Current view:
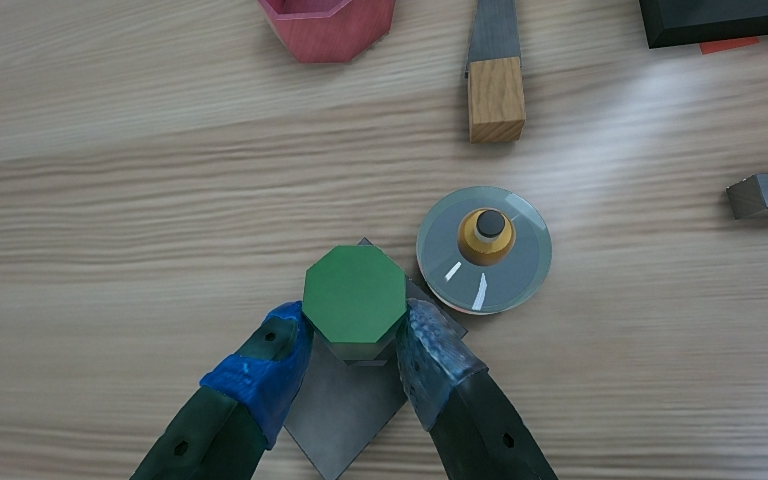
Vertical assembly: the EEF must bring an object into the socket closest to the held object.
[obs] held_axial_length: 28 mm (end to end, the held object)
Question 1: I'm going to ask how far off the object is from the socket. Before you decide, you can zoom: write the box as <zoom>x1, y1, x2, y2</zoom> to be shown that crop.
<zoom>260, 240, 430, 410</zoom>
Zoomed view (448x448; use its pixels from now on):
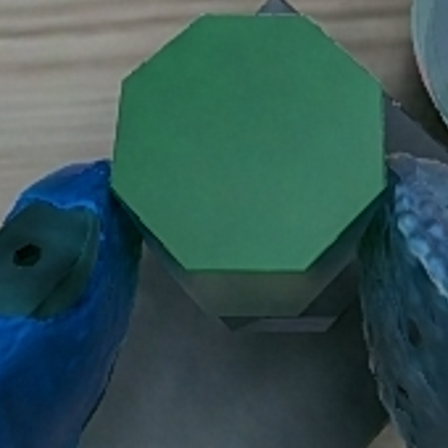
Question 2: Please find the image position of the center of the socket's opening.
(276, 212)
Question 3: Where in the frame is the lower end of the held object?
(256, 209)
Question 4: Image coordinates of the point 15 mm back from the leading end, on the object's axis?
(253, 174)
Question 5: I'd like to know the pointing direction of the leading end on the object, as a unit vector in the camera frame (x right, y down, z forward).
[-0.06, 0.47, 0.88]
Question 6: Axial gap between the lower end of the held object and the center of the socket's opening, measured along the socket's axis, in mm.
Can't tell exactly when looking along the axis: about 0 to 11 mm. A look from the side would settle it.
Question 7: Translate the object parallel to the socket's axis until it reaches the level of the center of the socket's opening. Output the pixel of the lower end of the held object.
(276, 210)
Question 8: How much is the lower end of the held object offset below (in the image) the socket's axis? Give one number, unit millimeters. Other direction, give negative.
0
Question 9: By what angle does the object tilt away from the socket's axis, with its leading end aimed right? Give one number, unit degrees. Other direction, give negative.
-14
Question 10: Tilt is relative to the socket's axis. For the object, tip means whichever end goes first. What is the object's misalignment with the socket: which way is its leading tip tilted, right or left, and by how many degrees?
Left, 14 degrees
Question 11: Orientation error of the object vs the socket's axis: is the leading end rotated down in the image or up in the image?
Down
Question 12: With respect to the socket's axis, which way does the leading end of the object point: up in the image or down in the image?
Down
